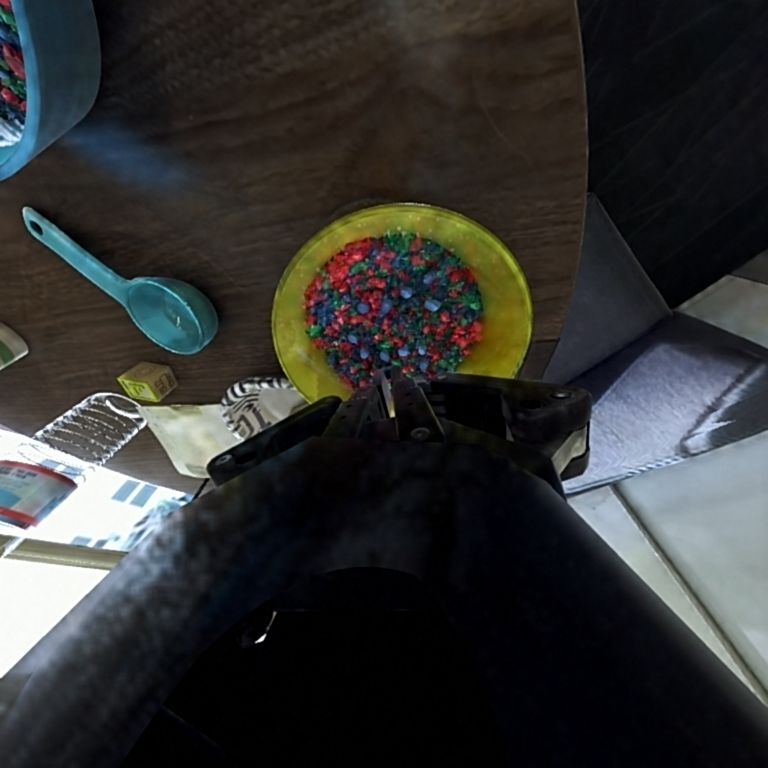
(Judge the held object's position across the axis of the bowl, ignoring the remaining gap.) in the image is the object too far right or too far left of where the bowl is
too far left
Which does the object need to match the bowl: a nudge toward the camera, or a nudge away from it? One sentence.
It needs a nudge toward the camera.
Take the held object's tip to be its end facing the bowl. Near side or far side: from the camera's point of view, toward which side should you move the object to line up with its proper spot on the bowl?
Near side
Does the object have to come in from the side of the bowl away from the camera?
Yes
